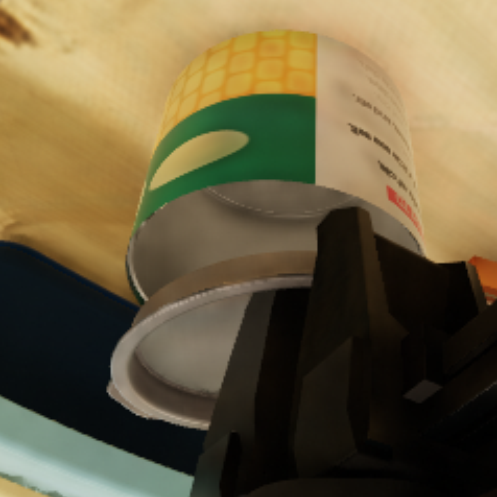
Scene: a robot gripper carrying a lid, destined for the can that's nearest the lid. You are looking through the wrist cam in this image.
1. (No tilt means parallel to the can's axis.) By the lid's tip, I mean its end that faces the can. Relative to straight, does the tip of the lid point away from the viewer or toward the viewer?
toward

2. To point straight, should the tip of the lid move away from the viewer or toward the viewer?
away

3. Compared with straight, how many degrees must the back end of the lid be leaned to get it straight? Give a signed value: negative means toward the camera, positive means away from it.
-3°

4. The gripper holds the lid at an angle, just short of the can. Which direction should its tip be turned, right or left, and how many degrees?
Right, 11 degrees
